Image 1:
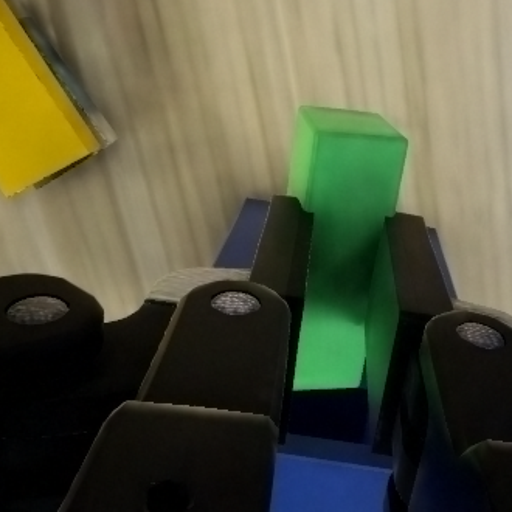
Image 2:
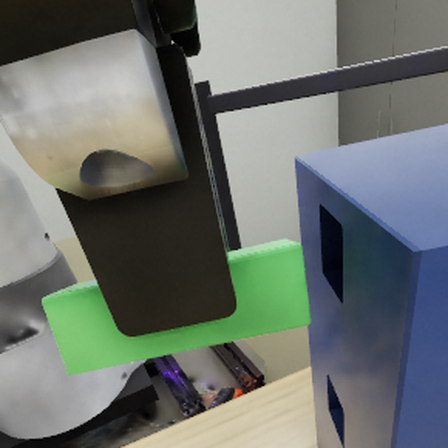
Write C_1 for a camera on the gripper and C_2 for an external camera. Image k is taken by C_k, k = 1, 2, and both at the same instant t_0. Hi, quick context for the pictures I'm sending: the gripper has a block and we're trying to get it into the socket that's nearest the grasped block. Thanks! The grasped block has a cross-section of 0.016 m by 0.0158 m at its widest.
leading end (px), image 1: (310, 366)
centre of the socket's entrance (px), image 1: (333, 410)
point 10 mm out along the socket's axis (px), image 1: (341, 367)
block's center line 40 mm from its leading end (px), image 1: (343, 171)
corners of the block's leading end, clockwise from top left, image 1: (264, 343), (339, 343), (360, 390), (276, 393)
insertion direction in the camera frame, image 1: [-0.16, 0.93, 0.34]
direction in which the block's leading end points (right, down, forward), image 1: [-0.16, 0.93, 0.33]
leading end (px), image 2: (300, 279)
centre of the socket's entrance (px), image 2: (330, 252)
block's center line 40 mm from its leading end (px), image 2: (110, 317)
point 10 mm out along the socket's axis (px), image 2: (284, 262)
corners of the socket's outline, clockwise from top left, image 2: (319, 202), (342, 225), (343, 305), (322, 272)
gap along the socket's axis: 8 mm
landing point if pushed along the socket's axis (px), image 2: (338, 271)
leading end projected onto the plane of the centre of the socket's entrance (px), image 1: (304, 400)

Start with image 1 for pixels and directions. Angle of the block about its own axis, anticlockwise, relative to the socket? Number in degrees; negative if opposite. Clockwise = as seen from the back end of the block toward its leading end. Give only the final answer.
16

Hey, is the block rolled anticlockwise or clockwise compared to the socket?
anticlockwise

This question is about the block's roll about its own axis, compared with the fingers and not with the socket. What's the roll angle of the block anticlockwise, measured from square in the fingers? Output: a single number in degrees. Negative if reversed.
14

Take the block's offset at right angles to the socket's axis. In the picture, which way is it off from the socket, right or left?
left

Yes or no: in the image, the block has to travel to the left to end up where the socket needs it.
No

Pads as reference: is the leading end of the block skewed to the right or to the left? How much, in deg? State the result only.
0°

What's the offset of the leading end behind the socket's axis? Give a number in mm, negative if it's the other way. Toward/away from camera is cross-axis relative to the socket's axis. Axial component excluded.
1

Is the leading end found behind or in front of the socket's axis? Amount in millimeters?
behind, 1 mm

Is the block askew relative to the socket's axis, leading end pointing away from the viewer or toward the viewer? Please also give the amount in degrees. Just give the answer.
0°

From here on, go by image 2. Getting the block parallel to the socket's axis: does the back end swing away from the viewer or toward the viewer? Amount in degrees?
0°
